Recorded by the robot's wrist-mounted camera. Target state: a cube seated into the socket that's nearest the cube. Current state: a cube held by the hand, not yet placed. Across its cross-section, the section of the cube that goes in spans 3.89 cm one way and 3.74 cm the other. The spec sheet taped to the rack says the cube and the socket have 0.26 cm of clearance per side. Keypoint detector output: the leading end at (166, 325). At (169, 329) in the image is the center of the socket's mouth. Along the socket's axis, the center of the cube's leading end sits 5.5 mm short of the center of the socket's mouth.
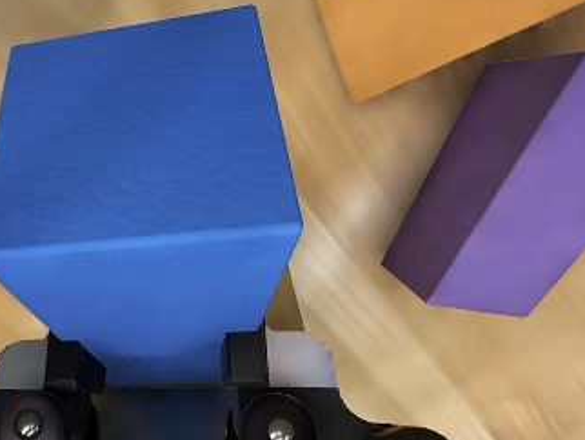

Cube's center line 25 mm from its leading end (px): (159, 290)
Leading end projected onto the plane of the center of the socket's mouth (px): (168, 335)
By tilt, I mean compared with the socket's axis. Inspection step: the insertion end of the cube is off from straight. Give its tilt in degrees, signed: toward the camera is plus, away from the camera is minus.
-15.3°
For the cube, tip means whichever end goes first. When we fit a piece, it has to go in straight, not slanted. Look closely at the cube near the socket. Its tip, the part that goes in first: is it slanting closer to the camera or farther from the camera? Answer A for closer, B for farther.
B
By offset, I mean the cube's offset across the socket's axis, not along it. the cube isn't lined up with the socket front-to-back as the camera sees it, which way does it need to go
back, away from the camera
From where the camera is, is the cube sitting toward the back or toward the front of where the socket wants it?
front
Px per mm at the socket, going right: 3.0
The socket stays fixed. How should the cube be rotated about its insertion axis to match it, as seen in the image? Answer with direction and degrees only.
clockwise 1.8 degrees
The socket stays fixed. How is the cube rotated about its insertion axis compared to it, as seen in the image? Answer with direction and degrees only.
counterclockwise 1.8 degrees
